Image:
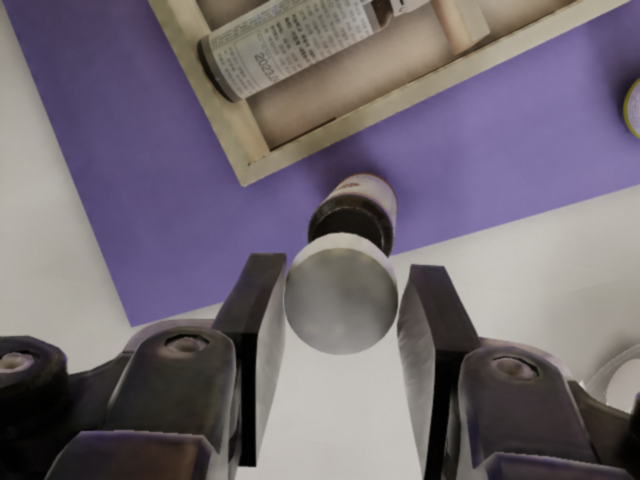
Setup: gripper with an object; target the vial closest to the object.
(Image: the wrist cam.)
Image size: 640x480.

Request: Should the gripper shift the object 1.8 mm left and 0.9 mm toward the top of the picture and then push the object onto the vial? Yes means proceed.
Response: No. Swing the object's rear end 5 degrees left, pivoting on its leading end. Then make that move, and push it straight on.
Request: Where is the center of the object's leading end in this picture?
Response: (341, 280)
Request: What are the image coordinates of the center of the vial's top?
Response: (346, 245)
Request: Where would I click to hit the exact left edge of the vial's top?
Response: (311, 244)
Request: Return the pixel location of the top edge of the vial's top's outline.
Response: (346, 209)
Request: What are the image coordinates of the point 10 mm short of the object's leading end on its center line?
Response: (340, 296)
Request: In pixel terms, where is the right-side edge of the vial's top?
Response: (382, 246)
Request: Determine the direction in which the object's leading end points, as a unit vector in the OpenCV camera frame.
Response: [0.06, -0.23, 0.97]
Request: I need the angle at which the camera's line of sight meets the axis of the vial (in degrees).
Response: 14 degrees
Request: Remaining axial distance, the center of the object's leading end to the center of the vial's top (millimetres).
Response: Can't tell exactly when looking along the axis: probably 26 to 41 mm. A side view would settle it.
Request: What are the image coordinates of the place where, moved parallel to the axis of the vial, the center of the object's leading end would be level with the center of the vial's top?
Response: (353, 249)
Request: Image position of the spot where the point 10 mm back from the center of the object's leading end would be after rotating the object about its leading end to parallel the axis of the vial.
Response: (336, 296)
